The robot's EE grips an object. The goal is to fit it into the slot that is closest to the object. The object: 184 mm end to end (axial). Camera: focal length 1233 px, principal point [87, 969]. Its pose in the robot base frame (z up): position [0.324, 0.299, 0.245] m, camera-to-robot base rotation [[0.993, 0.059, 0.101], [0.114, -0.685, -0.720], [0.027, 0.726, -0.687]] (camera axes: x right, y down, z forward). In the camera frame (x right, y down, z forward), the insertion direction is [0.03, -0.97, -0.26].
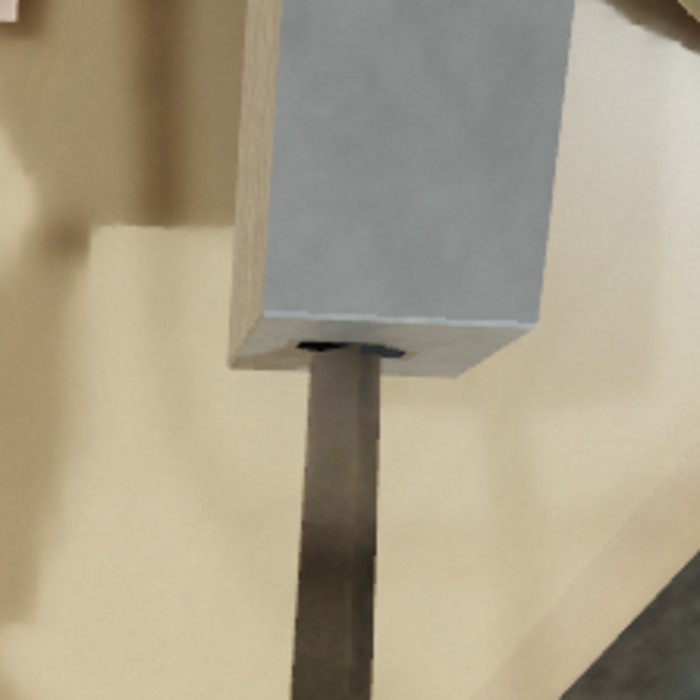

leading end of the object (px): [346, 347]
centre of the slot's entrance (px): [350, 349]
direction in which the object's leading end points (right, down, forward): [0.00, -0.99, -0.16]
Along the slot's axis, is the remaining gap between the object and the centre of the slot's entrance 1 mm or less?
yes
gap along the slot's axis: 1 mm
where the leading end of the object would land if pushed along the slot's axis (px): [346, 342]
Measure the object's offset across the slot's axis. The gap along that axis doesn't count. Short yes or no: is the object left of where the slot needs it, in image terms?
Yes
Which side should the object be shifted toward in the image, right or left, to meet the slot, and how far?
Right, 1 mm
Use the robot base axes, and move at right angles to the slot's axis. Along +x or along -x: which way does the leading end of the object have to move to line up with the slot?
+x
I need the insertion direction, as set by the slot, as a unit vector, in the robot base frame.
[-0.05, 0.85, -0.52]
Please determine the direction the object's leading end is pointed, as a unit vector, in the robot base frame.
[-0.07, 0.79, -0.60]
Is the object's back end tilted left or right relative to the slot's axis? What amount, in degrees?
2.6° right
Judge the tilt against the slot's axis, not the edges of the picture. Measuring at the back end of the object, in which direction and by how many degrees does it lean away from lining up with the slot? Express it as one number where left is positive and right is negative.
-2.6°
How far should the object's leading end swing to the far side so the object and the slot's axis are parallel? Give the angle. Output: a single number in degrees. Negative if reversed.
-5.1
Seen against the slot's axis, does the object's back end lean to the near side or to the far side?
near side
